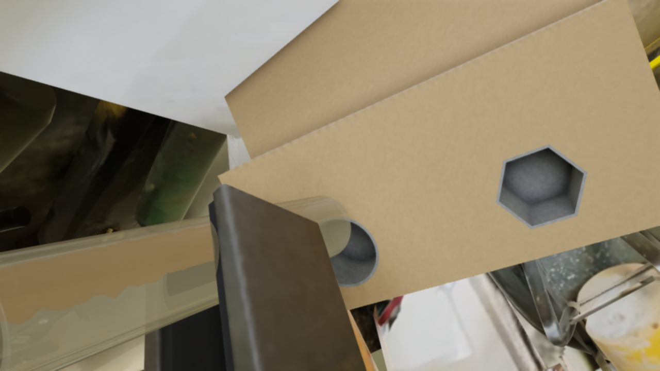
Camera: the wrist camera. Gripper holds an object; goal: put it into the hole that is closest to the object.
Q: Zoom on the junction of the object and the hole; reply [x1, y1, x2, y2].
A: [90, 11, 450, 371]
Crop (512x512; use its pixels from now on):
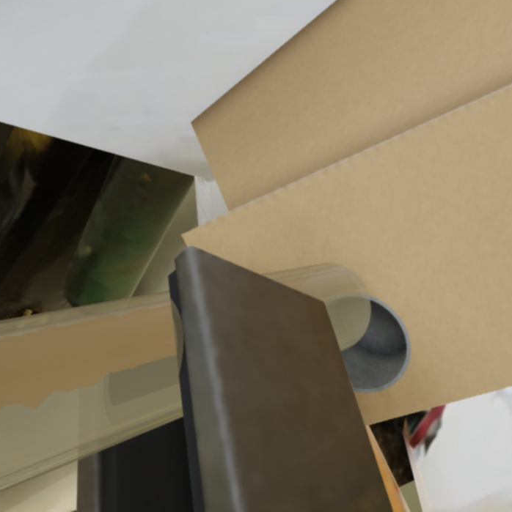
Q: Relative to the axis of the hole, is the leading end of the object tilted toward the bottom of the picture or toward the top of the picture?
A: Down
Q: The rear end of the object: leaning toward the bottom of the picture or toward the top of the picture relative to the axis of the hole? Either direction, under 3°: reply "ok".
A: Up
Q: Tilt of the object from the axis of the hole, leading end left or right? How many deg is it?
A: Right, 9°
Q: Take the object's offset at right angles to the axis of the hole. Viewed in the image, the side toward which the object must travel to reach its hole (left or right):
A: Right
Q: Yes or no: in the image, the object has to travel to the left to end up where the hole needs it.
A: No
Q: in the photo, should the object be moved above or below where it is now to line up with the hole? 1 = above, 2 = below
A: 2
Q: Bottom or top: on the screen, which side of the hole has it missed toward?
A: top
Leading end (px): (331, 306)
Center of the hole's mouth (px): (357, 343)
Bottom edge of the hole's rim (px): (357, 388)
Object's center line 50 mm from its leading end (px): (177, 351)
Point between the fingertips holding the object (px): (206, 324)
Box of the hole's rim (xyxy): [311, 296, 406, 389]
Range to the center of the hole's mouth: 16.2 cm
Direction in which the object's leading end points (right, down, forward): [0.47, -0.07, 0.88]
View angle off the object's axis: 30°
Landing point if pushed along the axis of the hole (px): (336, 300)
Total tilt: 15°
